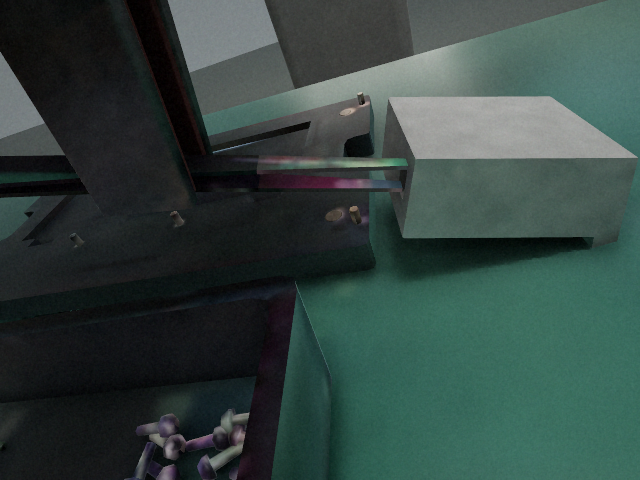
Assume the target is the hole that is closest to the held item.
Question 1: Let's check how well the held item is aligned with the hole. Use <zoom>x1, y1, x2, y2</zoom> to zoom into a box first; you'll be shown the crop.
<zoom>300, 90, 450, 240</zoom>
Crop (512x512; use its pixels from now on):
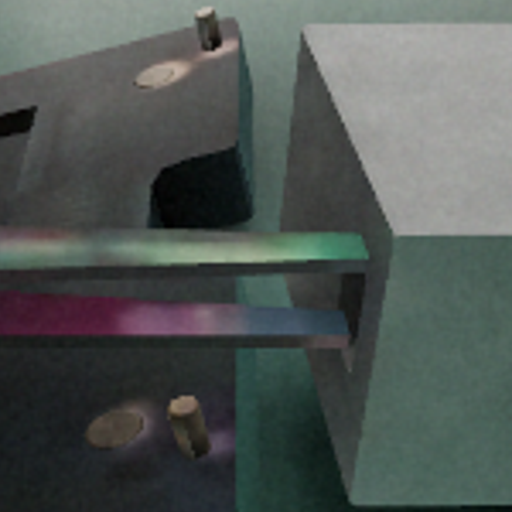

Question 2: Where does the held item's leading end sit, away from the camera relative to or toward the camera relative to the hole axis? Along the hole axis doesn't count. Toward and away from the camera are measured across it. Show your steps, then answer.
Leading end at (355, 291), hole at (349, 302)
Gap along the axis ≈ 1.1 mm
Pushed straight in, it lands at (369, 291)
Its miss has a component of 19.3 px toward the camera
Scale that way ≈ 2.96 px/mm
Offset = 19.3 / 2.96 = 6.5 mm
Answer: Toward

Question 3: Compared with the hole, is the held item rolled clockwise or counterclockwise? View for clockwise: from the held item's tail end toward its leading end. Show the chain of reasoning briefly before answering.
Across its leading end, its midline runs from (345, 335) to (364, 245)
Matched to the hole, that would run from (347, 338) to (363, 242)
So it's rolled about 6° clockwise
Answer: Clockwise
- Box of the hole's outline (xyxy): [334, 226, 367, 379]
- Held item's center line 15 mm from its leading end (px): (156, 290)
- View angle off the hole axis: 77 degrees
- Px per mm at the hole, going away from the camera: 2.8
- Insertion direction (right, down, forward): [1.00, -0.01, 0.01]
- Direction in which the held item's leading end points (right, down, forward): [1.00, 0.00, 0.03]
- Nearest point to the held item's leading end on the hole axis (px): (336, 302)
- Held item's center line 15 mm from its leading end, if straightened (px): (156, 293)
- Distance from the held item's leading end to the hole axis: 6.6 mm
